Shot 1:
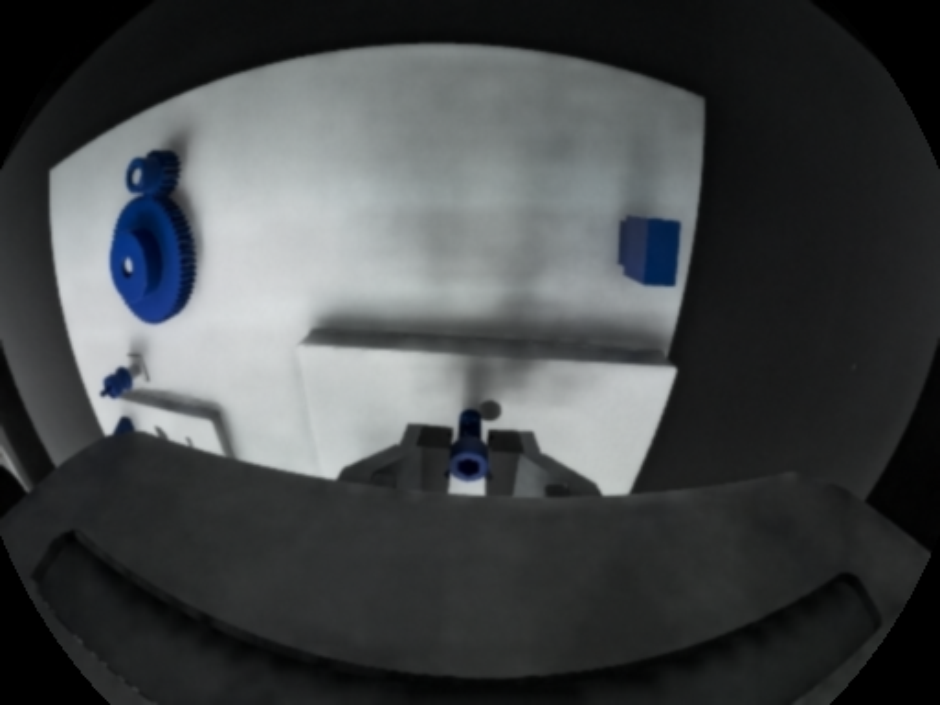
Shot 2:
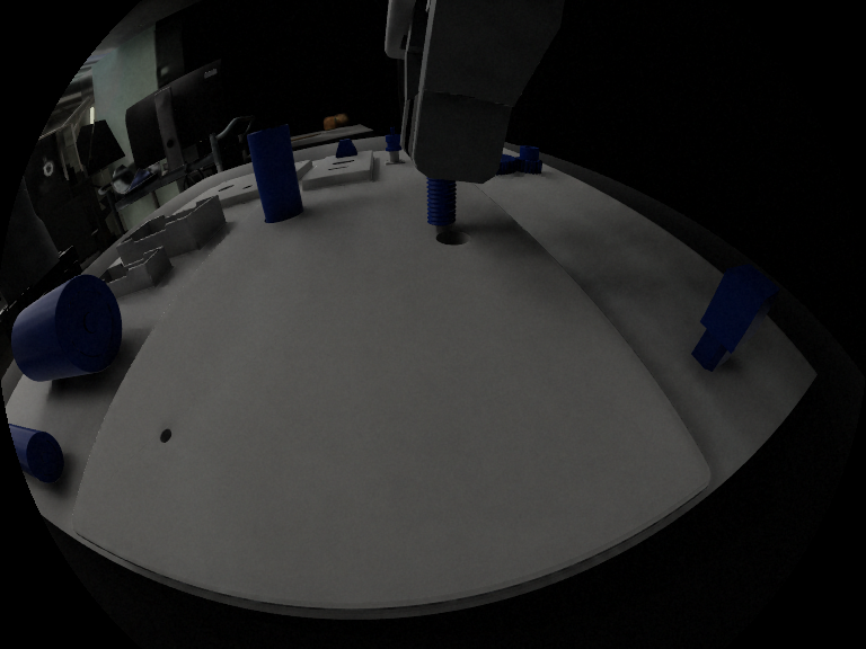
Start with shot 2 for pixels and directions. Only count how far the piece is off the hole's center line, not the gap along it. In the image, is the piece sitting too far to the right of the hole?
No

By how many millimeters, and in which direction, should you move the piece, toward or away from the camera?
7 mm toward the camera
